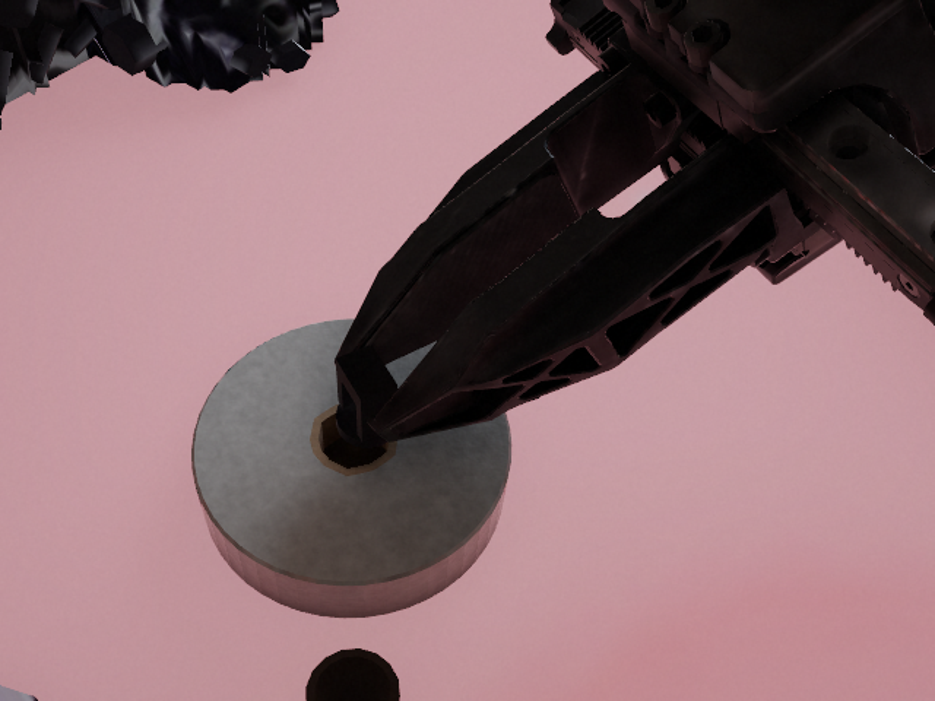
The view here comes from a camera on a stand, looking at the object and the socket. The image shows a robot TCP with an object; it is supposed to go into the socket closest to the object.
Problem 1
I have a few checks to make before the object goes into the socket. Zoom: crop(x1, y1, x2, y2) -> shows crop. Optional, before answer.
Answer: crop(270, 300, 470, 500)
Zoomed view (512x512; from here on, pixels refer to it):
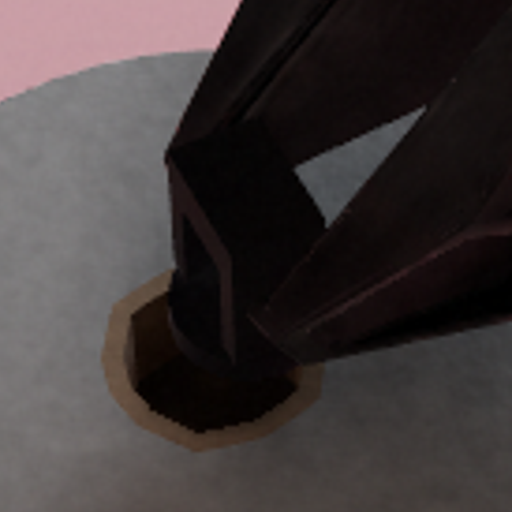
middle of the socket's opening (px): (214, 351)
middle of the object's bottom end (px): (249, 317)
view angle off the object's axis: 34°
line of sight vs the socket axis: 34°
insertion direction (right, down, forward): [-0.07, 0.63, 0.78]
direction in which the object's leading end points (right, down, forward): [-0.07, 0.62, 0.78]
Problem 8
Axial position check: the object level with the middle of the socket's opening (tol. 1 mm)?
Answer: no
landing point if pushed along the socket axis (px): (250, 385)
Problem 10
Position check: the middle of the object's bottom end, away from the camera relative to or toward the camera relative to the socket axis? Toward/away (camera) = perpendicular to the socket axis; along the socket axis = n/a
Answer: toward
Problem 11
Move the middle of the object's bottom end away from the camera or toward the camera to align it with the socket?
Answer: away
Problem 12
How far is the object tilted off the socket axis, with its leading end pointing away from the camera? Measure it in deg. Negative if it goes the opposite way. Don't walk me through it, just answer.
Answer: 1
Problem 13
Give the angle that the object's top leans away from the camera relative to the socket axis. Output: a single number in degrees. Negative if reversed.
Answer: -1
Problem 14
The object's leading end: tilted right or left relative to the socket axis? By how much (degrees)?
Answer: 0°
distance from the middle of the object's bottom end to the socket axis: 4.2 mm
